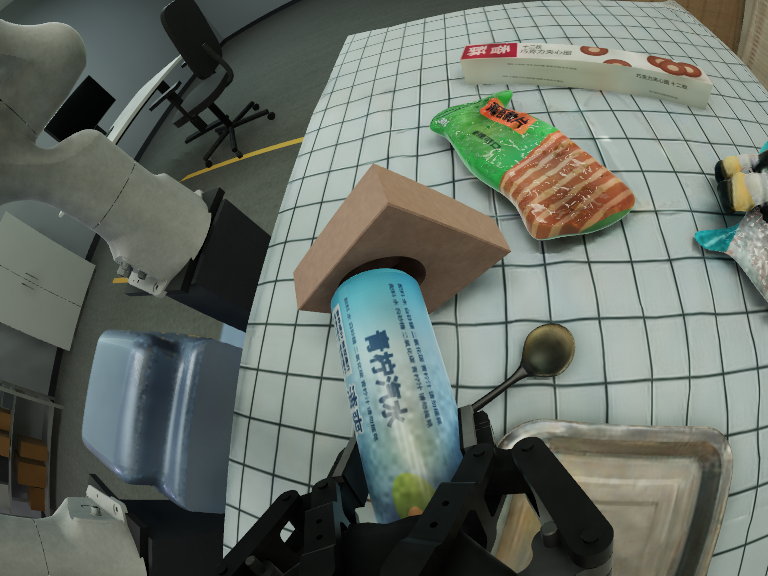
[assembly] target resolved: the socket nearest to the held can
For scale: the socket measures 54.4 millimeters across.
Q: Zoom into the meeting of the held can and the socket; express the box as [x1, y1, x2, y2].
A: [180, 136, 620, 576]
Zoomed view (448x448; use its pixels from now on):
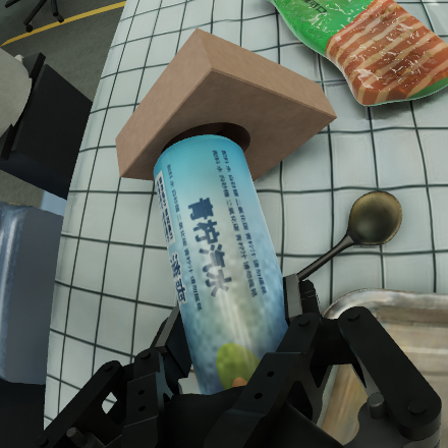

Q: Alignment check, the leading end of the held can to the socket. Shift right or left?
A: Right

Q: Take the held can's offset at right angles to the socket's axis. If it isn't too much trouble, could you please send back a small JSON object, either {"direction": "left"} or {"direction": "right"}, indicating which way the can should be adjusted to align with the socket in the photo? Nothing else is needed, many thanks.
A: {"direction": "right"}

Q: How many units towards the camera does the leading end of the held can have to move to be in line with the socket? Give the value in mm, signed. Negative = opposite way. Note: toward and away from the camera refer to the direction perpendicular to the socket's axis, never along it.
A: +0.1

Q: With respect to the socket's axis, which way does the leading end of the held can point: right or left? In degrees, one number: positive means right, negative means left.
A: +1

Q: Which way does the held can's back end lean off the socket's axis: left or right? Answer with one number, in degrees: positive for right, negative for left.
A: -1
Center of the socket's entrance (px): [205, 151]
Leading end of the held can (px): [197, 157]
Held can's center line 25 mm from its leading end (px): [206, 196]
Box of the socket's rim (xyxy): [160, 122, 250, 174]
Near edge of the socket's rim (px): [199, 125]
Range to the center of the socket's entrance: 20.0 cm
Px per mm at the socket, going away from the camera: 0.9
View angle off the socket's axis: 60°
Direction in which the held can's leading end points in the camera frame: [-0.23, -0.84, 0.49]
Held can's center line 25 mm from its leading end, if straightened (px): [207, 196]
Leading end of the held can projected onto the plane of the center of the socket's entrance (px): [196, 153]
